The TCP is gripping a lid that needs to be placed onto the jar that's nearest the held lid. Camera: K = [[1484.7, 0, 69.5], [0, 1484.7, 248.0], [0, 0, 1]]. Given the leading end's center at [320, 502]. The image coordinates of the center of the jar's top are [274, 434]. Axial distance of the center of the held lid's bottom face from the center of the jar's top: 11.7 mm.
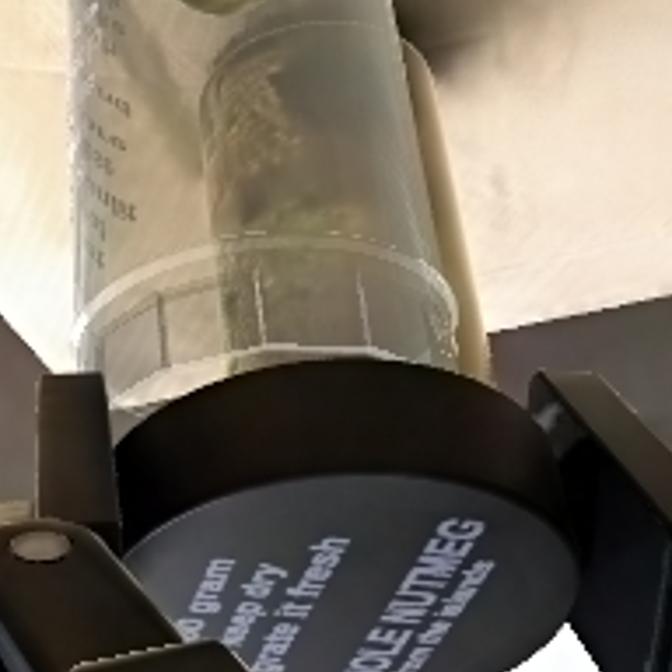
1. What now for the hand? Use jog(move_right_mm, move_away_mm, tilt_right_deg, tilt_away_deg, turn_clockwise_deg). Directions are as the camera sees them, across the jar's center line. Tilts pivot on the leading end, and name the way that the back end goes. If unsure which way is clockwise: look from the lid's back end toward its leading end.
jog(-4.2, 6.7, 0, 11, 0)
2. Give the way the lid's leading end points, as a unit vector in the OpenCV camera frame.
[0.00, -0.73, 0.69]
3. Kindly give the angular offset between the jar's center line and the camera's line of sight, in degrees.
65°
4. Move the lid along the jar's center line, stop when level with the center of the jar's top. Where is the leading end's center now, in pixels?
[307, 405]
